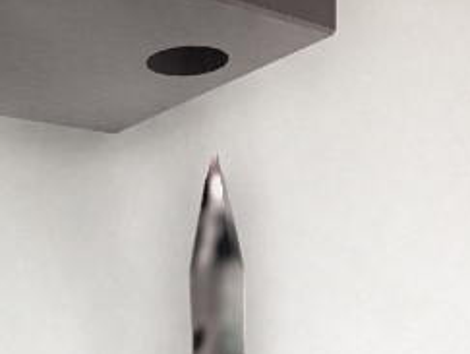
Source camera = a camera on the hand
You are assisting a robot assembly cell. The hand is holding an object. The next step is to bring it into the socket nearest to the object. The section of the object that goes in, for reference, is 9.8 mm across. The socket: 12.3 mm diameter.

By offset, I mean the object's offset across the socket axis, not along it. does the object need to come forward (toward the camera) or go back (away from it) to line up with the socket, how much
forward, 17.0 mm
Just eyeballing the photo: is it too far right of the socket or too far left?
It's too far right.
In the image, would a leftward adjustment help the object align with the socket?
Yes
